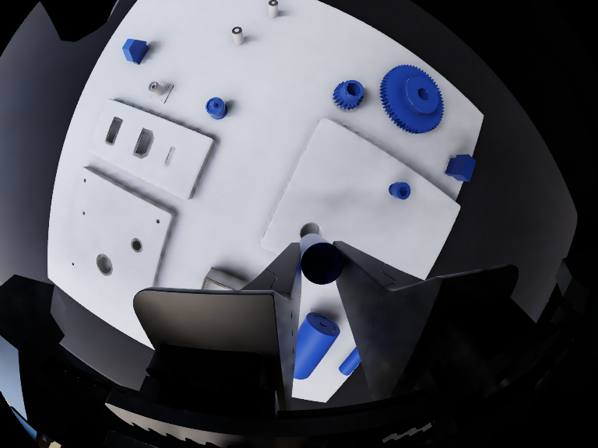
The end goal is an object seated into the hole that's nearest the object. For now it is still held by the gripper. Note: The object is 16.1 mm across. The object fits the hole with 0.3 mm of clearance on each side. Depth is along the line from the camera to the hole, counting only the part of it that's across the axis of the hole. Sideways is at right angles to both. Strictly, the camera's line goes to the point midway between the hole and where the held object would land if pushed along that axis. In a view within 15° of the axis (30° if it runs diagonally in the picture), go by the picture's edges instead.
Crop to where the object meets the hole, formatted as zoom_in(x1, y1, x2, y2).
zoom_in(240, 220, 380, 360)
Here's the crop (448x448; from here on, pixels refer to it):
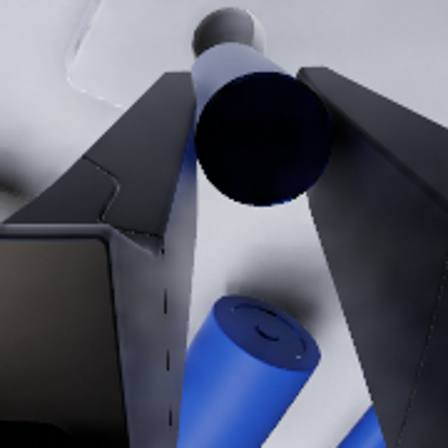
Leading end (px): (230, 87)
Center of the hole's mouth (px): (229, 44)
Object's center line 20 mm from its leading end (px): (241, 103)
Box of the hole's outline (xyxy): [193, 8, 265, 78]
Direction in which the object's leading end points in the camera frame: [-0.02, -0.03, 1.00]
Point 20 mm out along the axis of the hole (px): (244, 67)
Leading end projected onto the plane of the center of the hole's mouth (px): (204, 36)

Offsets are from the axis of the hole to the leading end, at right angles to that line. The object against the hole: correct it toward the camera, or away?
away

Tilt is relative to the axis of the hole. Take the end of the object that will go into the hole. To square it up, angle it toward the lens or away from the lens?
Toward the lens

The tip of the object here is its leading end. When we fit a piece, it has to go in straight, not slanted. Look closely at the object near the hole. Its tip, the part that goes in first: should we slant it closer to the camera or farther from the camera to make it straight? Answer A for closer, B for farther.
A
